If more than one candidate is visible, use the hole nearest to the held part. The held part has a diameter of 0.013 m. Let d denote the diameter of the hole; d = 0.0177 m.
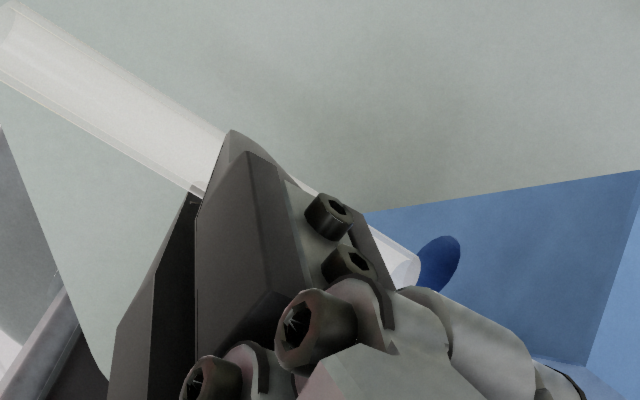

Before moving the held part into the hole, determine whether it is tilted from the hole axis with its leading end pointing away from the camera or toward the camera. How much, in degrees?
toward, 0.8°
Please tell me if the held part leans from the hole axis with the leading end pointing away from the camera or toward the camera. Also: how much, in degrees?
toward, 0.8°
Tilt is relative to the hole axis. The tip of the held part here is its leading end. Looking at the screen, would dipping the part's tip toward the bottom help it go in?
Yes
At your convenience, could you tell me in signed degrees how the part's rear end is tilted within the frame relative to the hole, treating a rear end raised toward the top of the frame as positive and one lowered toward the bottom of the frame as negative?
-3.7°
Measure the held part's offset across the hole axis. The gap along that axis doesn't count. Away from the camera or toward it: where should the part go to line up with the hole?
Away from it
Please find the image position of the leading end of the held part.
[400, 280]
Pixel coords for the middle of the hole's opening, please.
[430, 268]
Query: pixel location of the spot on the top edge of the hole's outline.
[453, 236]
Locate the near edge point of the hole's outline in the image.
[449, 280]
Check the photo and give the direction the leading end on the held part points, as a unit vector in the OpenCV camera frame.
[0.81, 0.51, 0.30]
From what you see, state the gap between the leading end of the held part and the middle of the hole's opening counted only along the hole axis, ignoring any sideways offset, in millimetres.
7.0 mm
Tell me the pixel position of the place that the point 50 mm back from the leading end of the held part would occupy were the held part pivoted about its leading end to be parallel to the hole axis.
[207, 141]
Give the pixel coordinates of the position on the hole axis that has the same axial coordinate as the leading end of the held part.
[408, 251]
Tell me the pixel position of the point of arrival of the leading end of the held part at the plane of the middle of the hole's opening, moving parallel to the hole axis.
[423, 296]
